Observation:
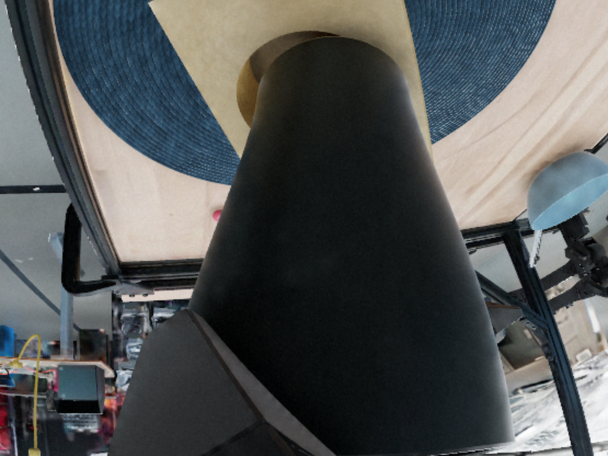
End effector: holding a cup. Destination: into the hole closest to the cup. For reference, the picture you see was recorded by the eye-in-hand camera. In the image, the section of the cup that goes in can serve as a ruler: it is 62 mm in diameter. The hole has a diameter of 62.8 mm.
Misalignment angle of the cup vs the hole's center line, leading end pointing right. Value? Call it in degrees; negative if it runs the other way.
0

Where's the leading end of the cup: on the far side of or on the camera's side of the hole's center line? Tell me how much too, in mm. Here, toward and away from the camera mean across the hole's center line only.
Camera's side, 0.5 mm
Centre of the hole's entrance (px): [311, 100]
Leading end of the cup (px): [333, 101]
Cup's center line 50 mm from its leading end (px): [336, 193]
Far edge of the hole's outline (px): [311, 155]
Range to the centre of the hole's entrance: 16.1 cm
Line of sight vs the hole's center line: 35°
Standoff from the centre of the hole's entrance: 1.1 mm
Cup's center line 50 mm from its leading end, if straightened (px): [335, 193]
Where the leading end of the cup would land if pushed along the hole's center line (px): [333, 99]
